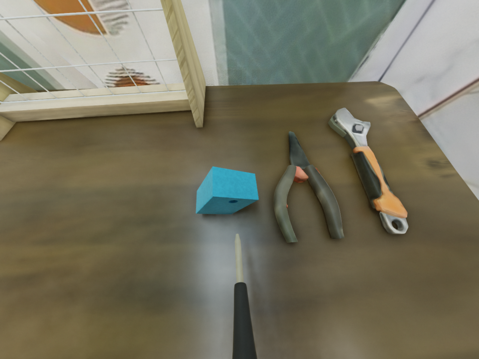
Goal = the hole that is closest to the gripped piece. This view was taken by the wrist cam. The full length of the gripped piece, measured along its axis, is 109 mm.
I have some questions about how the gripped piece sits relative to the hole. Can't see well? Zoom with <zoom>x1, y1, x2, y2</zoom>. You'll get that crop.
<zoom>200, 190, 300, 290</zoom>
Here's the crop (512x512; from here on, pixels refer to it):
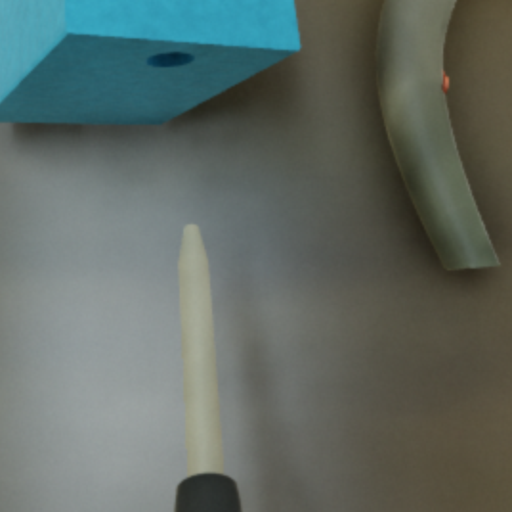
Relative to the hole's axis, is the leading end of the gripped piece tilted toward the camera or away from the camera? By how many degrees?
away, 26°
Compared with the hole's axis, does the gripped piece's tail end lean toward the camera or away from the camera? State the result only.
toward
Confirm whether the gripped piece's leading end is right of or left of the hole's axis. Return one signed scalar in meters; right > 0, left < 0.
0.0016
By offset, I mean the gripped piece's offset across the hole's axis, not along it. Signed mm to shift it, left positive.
1.6 mm
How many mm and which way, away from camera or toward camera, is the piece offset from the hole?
3.8 mm toward the camera.
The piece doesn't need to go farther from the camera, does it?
Yes, it does.
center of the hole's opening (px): [170, 59]
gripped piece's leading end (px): [191, 227]
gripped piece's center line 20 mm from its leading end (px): [199, 359]
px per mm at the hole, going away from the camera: 1.6
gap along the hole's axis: 0.0294 m
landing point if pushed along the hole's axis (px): [178, 53]
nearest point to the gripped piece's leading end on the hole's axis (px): [181, 230]
